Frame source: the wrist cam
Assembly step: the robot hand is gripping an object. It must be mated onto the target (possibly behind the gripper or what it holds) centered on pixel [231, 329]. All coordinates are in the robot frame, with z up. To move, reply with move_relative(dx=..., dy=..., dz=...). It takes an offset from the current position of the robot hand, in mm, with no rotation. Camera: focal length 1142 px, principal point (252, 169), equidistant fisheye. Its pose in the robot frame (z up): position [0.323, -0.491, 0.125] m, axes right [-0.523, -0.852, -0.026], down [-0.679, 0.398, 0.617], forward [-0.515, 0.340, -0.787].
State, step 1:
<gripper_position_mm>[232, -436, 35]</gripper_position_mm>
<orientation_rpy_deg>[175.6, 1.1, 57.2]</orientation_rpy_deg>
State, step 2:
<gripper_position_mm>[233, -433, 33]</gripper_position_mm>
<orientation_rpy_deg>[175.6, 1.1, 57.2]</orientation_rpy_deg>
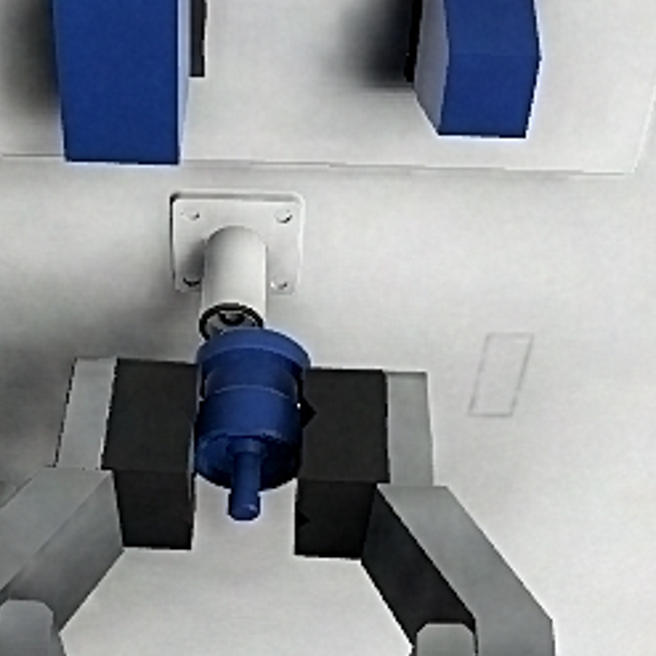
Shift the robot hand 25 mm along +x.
move_relative(dx=25, dy=0, dz=0)
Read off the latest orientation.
[175.6, 1.1, 57.2]
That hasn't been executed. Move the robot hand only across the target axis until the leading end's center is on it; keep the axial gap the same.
move_relative(dx=1, dy=2, dz=0)
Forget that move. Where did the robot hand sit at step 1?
[232, -436, 35]
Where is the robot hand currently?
[233, -433, 33]
